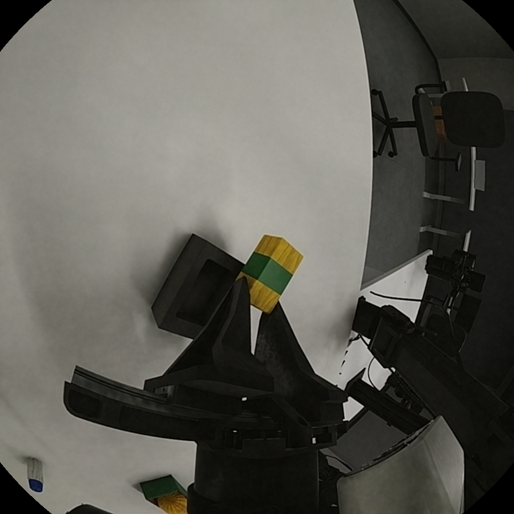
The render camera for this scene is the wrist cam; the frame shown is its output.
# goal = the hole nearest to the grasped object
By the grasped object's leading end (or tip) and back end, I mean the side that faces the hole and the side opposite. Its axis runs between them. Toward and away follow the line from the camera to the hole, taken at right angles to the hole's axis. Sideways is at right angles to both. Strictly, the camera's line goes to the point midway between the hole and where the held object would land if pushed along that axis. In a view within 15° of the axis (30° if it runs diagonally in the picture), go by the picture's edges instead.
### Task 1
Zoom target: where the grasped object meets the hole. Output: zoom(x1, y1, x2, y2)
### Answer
zoom(100, 140, 350, 390)
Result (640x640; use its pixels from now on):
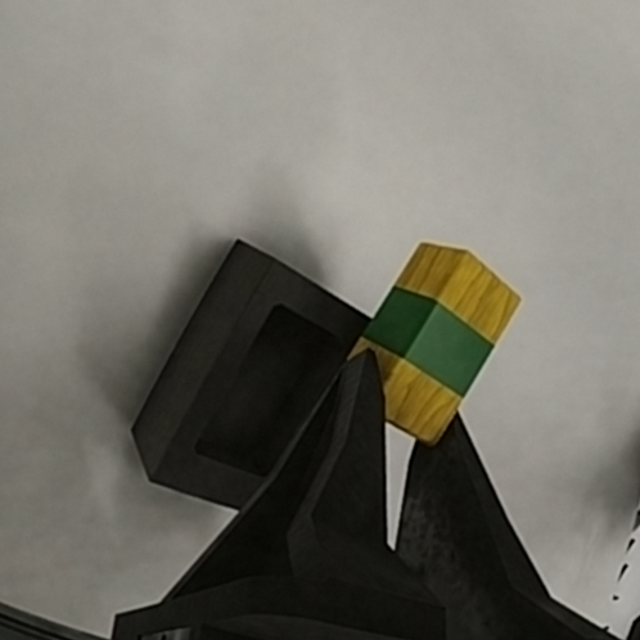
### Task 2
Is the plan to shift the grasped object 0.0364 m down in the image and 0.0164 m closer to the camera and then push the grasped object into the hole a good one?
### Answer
No. Swing the grasped object's back end 5.6° farther from the camera, pivoting on its leading end. Turn it 2.9° counterclockwise, as seen from its back end. Then make that move, and slide it straight in.
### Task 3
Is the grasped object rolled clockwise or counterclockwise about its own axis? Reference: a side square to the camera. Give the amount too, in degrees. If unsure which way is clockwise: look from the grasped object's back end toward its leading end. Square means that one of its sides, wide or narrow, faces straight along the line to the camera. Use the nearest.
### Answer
Clockwise, 9.2°
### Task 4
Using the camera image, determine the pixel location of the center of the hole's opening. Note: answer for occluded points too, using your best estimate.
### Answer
(270, 395)
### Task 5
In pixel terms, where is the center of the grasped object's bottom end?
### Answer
(406, 332)
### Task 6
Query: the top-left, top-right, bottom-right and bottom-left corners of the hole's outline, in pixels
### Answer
(276, 301), (347, 341), (267, 479), (191, 451)
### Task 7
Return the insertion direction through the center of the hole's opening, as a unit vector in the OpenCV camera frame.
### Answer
[-0.55, -0.25, 0.80]
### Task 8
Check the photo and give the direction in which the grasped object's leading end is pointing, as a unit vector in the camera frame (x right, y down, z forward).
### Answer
[-0.50, -0.18, 0.85]
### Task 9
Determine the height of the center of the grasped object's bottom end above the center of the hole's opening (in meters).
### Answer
0.0111 m
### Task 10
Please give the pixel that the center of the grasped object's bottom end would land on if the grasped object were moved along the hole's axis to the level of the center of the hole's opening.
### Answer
(385, 320)
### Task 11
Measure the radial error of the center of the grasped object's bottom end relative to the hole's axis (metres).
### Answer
0.0399 m
